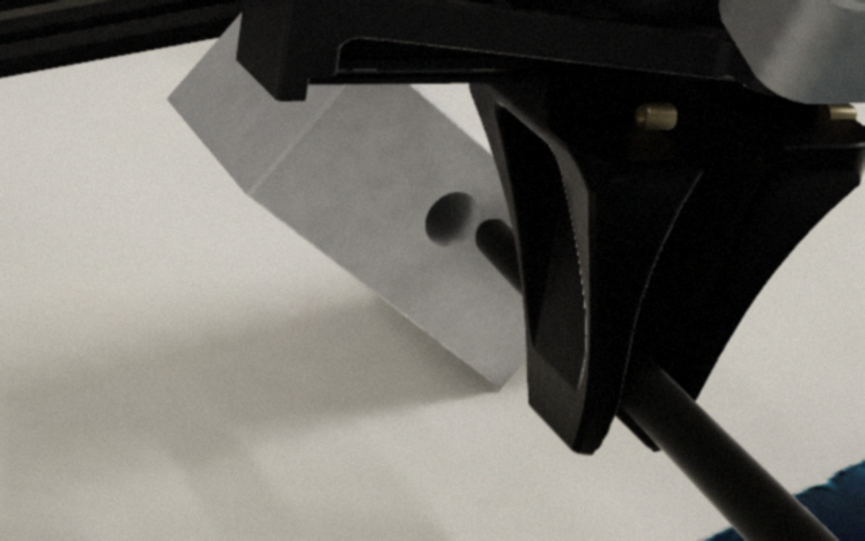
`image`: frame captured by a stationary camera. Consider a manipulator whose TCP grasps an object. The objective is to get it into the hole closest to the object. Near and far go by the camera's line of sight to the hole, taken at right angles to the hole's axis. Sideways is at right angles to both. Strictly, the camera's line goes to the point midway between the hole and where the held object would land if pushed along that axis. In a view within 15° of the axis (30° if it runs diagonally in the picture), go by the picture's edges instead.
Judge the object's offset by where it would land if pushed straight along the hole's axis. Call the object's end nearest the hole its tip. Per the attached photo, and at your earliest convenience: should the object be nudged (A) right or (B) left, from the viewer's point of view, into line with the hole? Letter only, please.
B
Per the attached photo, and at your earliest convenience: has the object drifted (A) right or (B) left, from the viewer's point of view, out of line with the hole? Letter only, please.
A
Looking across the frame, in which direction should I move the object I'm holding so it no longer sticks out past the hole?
To the left.
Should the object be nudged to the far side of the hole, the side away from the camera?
No
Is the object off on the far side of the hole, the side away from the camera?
Yes
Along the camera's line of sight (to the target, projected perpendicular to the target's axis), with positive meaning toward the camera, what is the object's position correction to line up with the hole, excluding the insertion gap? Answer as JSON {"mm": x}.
{"mm": 6}
